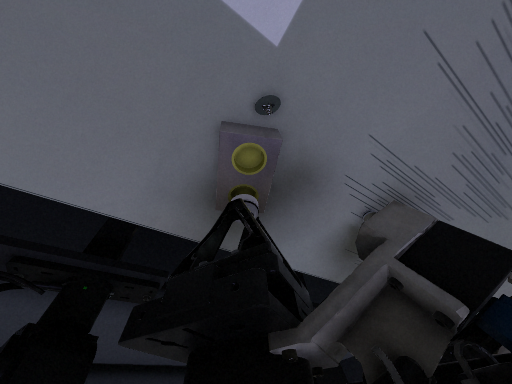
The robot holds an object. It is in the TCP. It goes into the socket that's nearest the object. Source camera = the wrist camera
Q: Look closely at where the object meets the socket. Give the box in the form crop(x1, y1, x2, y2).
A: crop(190, 160, 290, 260)
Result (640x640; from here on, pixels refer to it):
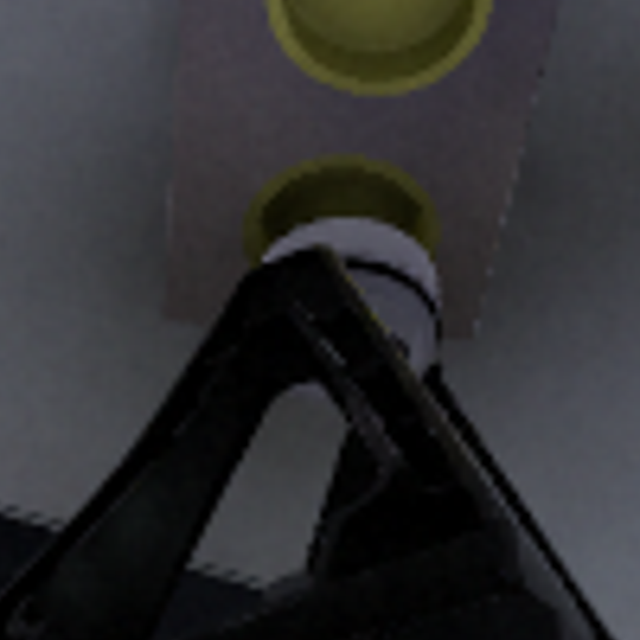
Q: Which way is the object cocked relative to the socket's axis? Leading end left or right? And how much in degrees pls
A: Right, 1°
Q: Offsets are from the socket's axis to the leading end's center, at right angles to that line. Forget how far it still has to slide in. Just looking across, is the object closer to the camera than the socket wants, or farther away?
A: closer
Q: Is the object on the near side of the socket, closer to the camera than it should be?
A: Yes
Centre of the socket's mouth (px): [341, 236]
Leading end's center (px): [346, 286]
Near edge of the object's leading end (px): [342, 215]
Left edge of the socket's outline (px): [256, 241]
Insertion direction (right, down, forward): [-0.09, -0.60, 0.80]
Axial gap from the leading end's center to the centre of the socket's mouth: 20 mm
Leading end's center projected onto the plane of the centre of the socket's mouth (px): [341, 206]
